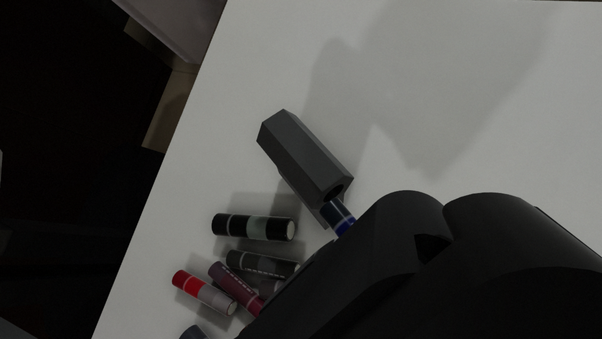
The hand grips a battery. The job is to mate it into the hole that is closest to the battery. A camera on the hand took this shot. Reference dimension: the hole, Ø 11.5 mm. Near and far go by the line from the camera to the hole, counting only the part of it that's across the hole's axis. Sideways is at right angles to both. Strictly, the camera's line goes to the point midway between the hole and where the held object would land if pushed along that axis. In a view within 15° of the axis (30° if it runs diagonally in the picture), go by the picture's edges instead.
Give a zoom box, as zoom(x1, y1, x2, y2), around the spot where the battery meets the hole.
zoom(270, 150, 370, 250)
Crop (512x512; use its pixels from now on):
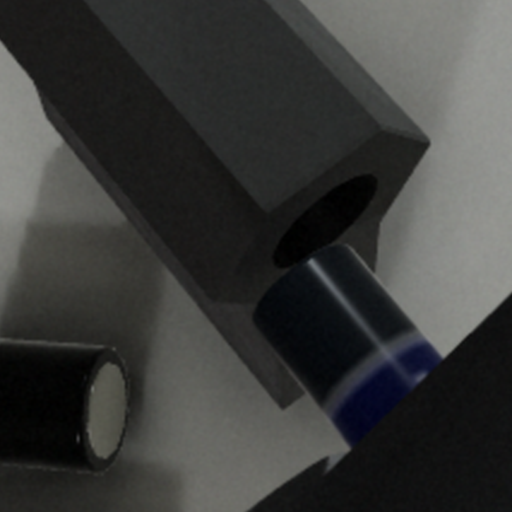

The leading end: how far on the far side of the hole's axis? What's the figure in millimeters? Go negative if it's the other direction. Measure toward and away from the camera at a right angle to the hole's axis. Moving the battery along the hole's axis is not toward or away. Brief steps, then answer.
Leading end at [292, 274], hole at [325, 222]
Gap along the axis ≈ 3.1 mm
Pushed straight in, it lands at [268, 246]
Its miss has a component of 18.2 px towards the camera
Scale that way ≈ 3.73 px/mm
Offset = 18.2 / 3.73 = 4.9 mm
Final answer: -4.9
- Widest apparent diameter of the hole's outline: 134 px
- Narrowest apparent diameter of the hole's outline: 42 px
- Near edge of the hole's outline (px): [311, 204]
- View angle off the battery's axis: 73°
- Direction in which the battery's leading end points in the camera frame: [-0.58, -0.70, 0.42]
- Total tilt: 1°
